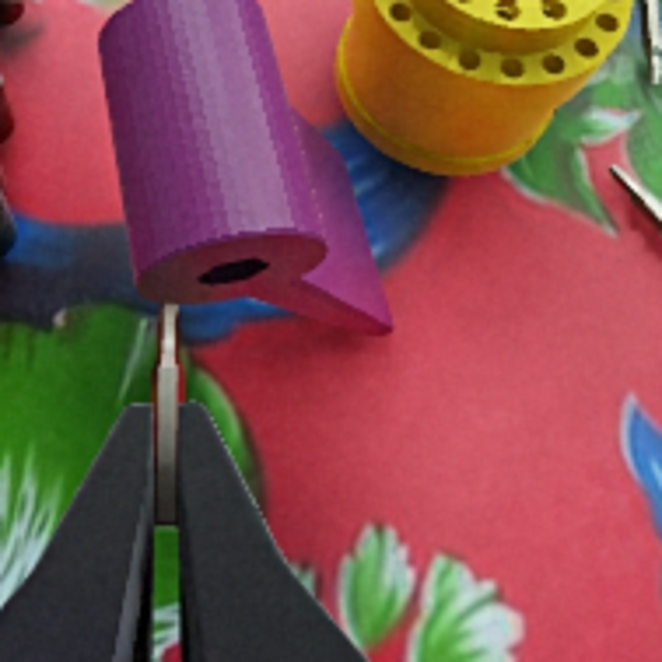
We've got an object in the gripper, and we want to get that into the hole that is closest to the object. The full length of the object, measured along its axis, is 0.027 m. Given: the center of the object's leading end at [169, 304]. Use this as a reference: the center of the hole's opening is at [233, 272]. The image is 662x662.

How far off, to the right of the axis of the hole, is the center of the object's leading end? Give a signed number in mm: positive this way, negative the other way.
-9.3

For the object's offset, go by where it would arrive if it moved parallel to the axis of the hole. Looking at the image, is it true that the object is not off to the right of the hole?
Yes

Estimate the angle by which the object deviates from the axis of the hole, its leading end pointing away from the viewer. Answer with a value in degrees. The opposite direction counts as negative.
4

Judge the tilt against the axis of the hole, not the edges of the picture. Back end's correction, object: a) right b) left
a

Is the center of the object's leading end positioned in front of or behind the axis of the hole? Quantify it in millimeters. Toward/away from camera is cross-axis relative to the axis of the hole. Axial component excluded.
Behind, 1.8 mm

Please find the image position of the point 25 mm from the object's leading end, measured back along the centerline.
[166, 509]

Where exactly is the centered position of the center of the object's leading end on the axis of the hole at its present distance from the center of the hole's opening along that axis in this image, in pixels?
[236, 287]

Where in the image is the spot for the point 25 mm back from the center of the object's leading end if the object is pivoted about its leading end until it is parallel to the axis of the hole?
[204, 506]

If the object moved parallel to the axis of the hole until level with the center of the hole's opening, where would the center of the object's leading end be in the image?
[166, 289]
